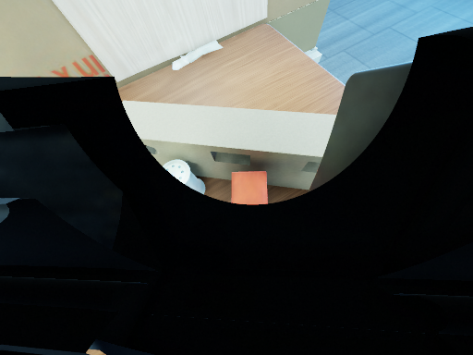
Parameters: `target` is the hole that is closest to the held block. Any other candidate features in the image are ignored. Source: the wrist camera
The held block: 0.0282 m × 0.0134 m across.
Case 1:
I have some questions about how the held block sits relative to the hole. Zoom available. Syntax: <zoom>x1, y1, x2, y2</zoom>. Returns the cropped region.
<zoom>170, 110, 290, 230</zoom>
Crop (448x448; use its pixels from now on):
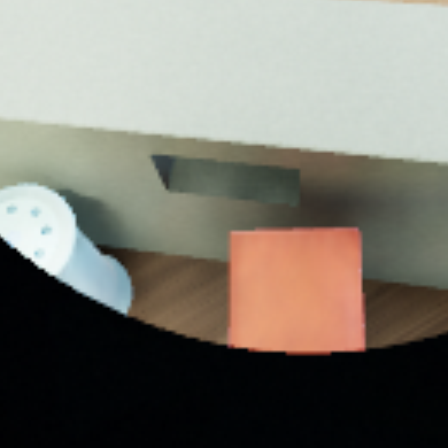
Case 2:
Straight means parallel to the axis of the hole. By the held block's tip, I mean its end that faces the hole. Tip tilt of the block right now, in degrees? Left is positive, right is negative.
+10°
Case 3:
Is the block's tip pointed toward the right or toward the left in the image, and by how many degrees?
Toward the left, 10°
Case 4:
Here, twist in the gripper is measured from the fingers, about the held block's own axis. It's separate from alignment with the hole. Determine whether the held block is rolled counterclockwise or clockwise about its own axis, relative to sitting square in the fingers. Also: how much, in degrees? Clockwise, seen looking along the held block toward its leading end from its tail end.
clockwise, 2°
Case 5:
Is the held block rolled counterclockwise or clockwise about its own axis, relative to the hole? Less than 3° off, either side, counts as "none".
none
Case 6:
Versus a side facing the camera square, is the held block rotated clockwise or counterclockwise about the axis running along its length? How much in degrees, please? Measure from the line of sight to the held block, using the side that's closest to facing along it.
0°
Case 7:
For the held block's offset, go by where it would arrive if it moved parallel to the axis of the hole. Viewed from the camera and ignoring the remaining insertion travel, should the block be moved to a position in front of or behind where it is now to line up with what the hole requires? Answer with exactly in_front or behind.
in_front
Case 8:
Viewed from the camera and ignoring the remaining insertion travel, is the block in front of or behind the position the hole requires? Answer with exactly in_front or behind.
behind
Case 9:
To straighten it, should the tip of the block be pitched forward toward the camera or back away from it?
The tip should be pitched back away from the camera.
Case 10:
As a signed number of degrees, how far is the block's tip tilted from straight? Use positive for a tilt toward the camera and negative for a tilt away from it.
+10°
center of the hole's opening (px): (227, 181)
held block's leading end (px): (294, 235)
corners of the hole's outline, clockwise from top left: (149, 153), (300, 169), (299, 206), (166, 191)
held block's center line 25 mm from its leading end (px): (296, 346)
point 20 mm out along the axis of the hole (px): (212, 263)
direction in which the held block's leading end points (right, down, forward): [-0.01, -0.99, 0.17]
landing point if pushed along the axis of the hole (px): (298, 200)
